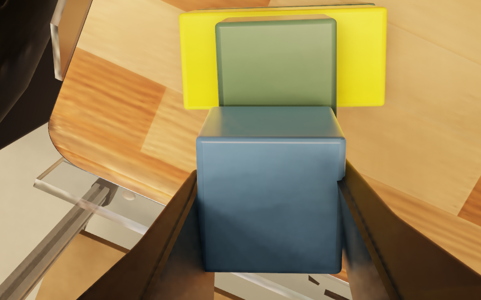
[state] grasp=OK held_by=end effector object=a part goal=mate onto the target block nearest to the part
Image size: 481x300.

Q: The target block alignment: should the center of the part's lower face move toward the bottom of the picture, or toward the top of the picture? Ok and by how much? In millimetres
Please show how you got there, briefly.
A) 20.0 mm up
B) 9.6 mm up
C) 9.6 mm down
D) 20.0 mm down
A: Leading end at (270, 163), target block at (276, 81)
Gap along the axis ≈ 2.7 mm
Pushed straight on, it lands at (270, 160)
Its miss has a component of 78.9 px toward the bottom of the picture
Scale that way ≈ 3.94 px/mm
Offset = 78.9 / 3.94 = 20.0 mm
Answer: A
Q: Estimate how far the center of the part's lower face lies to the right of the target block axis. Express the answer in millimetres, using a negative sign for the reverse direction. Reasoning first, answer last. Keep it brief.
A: Leading end at (270, 163), target block at (276, 81)
Gap along the axis ≈ 2.7 mm
Pushed straight on, it lands at (270, 160)
Its miss has a component of 4.8 px to the left
Scale that way ≈ 4.05 px/mm
Offset = 4.8 / 4.05 = 1.2 mm
Answer: -1.2
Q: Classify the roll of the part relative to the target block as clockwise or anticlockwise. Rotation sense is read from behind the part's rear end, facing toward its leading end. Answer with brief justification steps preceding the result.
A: Across its leading end, its midline runs from (211, 163) to (330, 163)
Matched to the target block, that would run from (211, 164) to (330, 162)
So it's rolled about 2° clockwise
Answer: clockwise
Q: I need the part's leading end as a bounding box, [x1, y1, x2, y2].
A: [210, 105, 332, 218]
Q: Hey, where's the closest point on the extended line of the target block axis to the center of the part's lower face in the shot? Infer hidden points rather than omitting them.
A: (276, 83)
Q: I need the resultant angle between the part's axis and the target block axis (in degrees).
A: 1°
